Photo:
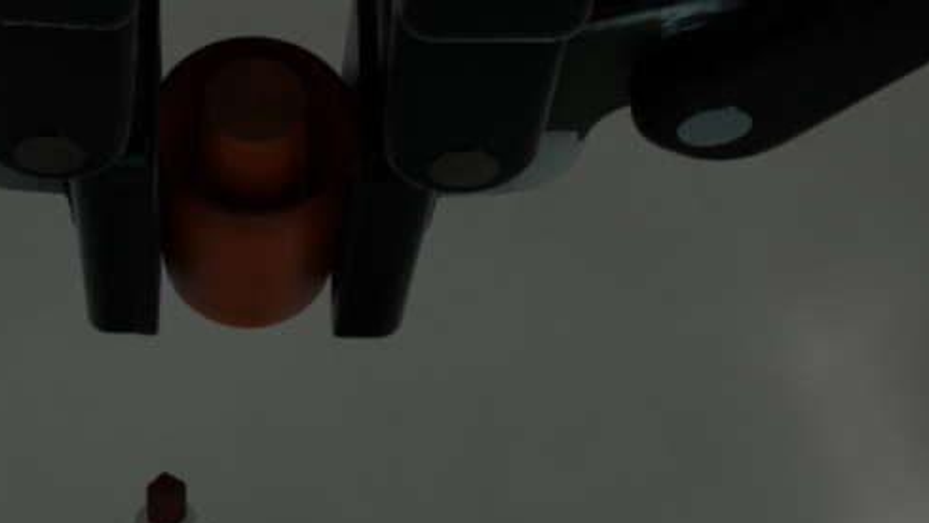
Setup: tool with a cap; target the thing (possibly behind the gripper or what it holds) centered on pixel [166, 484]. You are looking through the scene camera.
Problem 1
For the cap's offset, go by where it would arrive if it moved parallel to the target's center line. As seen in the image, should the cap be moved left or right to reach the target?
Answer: Left

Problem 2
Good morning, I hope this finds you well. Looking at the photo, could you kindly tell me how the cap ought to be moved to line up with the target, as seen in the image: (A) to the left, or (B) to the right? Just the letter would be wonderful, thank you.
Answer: A

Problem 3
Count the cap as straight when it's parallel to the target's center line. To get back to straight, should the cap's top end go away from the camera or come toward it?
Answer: Away
